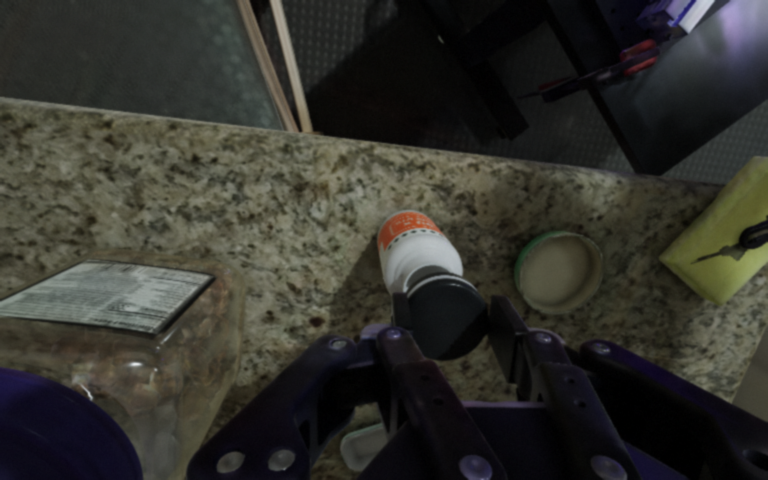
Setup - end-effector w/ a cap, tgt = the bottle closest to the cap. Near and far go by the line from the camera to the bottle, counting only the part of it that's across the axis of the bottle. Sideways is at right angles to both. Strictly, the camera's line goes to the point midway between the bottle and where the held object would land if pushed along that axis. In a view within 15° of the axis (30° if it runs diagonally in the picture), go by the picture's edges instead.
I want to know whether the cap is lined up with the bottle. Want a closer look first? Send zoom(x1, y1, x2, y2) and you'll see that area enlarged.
zoom(330, 210, 500, 380)
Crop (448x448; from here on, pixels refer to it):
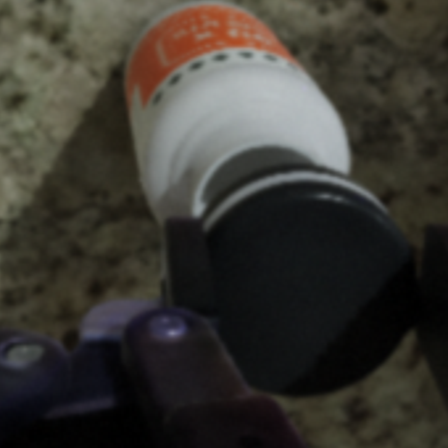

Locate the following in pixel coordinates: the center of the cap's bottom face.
x=291, y=264

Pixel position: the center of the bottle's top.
x=265, y=208

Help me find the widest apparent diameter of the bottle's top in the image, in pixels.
147 px

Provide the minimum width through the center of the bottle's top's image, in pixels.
131 px

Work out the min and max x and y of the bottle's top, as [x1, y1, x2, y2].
[193, 140, 337, 274]

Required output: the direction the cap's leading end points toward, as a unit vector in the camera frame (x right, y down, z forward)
[-0.03, -0.23, 0.97]

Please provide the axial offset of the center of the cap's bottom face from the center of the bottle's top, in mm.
28.8 mm

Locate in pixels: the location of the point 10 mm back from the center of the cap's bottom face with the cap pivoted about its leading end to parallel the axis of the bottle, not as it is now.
x=303, y=291

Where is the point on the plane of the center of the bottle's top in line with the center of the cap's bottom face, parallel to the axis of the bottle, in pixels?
x=261, y=201

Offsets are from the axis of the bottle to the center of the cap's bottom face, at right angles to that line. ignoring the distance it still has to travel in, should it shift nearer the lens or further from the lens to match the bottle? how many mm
further from the lens, 1.9 mm

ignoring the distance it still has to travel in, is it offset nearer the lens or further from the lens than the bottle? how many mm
nearer the lens, 1.9 mm

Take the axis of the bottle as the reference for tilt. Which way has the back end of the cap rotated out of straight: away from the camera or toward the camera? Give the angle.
Toward the camera, 4°

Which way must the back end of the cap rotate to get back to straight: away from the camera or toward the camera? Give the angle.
Away from the camera, 4°
